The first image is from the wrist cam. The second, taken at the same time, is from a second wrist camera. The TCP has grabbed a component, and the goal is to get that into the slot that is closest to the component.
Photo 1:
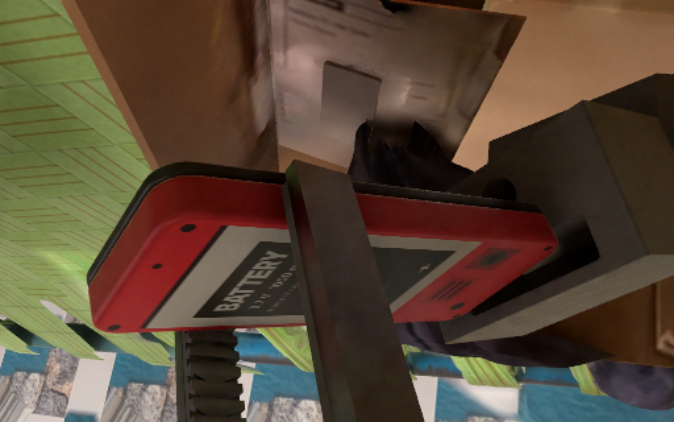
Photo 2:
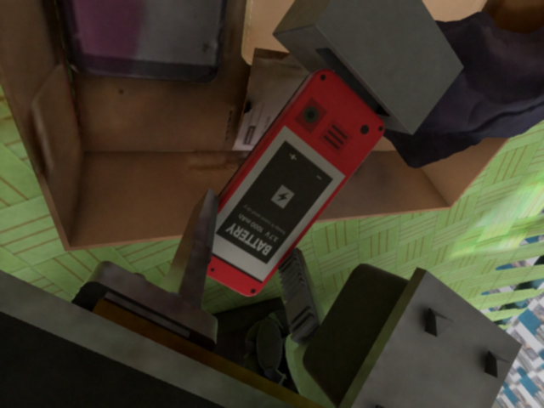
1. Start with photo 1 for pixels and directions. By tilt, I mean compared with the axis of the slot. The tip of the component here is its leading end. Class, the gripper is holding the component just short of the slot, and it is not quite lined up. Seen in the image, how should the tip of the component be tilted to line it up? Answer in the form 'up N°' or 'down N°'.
up 2°

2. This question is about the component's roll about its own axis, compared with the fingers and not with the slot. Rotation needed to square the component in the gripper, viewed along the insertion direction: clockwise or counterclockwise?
Counterclockwise

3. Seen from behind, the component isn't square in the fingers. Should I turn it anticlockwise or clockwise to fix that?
anticlockwise

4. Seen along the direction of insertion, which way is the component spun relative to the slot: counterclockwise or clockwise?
It's spun counterclockwise.

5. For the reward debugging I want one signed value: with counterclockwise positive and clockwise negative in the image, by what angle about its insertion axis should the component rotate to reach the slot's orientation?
-8°

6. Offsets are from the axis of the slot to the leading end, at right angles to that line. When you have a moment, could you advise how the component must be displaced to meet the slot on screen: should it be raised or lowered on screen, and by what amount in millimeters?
Lowered, 0.8 mm

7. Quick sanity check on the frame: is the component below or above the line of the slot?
Above

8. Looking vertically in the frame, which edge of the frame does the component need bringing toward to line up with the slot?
The bottom edge

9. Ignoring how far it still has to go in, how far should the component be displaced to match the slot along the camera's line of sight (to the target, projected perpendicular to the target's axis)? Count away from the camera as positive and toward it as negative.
-6.1 mm

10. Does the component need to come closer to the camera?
Yes.
